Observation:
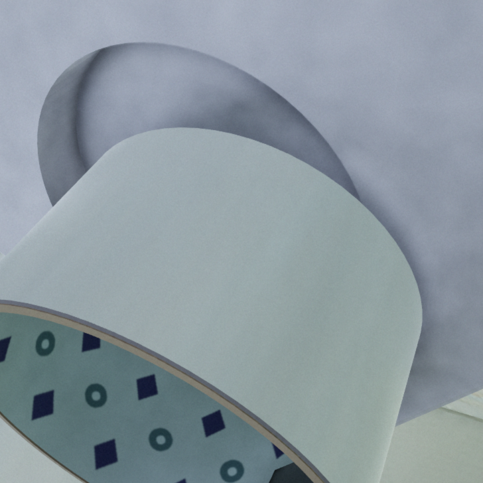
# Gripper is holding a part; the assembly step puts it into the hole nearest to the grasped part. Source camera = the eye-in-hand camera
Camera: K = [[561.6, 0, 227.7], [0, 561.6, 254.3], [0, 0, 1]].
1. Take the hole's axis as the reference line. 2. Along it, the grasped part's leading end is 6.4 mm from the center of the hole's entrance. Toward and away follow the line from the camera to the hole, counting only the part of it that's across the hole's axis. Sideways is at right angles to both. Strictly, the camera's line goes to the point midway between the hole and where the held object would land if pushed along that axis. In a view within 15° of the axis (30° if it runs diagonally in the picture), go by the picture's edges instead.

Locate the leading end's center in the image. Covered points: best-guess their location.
(237, 281)

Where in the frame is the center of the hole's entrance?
(188, 226)

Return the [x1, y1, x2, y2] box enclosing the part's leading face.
[85, 126, 422, 391]

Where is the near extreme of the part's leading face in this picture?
(331, 176)

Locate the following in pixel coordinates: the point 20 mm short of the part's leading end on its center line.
(197, 351)

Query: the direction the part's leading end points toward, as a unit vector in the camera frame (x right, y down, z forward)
[0.42, -0.68, 0.61]

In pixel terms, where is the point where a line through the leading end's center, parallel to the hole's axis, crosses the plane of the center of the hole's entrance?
(249, 264)

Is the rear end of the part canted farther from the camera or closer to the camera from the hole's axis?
farther

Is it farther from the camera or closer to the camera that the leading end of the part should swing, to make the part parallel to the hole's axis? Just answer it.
farther

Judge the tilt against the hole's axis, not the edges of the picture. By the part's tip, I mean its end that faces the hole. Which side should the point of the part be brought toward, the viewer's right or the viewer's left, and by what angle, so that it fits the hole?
The viewer's right, 3°

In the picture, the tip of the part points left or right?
left
